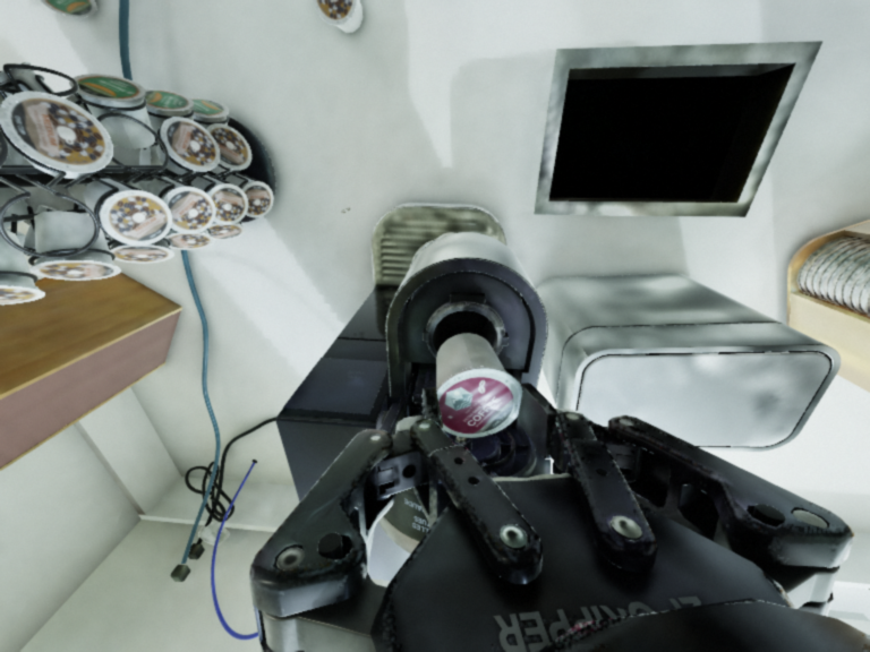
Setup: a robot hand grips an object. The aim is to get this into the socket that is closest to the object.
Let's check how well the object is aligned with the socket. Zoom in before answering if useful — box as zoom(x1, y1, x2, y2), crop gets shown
zoom(400, 290, 560, 450)
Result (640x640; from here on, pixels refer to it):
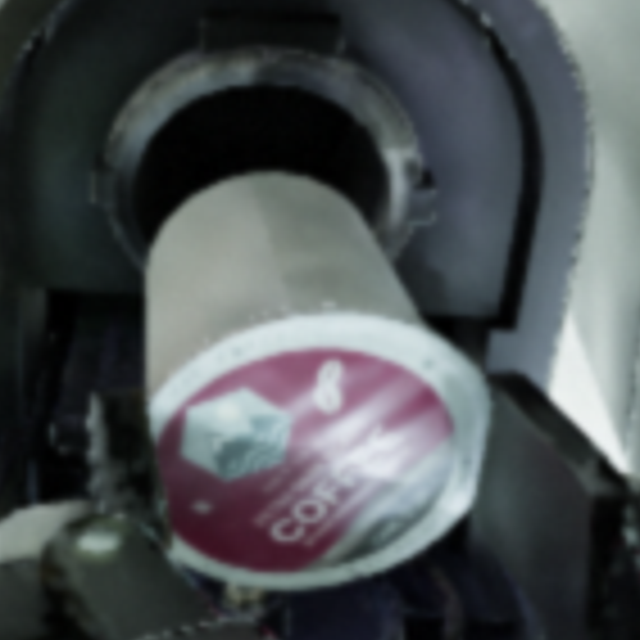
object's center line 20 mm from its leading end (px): (280, 343)
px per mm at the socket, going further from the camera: 4.8
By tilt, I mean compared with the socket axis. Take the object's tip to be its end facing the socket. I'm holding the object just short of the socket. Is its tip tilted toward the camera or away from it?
Toward the camera.
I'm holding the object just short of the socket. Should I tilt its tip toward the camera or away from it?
Away from the camera.
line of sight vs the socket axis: 30°
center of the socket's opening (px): (260, 199)
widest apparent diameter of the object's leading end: 227 px
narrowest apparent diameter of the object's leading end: 181 px
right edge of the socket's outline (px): (390, 200)
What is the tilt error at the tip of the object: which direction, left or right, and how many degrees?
Left, 9°
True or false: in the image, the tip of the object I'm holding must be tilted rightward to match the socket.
True
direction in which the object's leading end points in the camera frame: [-0.08, -0.50, 0.86]
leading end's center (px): (259, 266)
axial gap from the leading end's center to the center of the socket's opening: 22.7 mm
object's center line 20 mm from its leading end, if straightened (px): (258, 338)
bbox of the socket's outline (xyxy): [136, 83, 388, 302]
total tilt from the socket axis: 10°
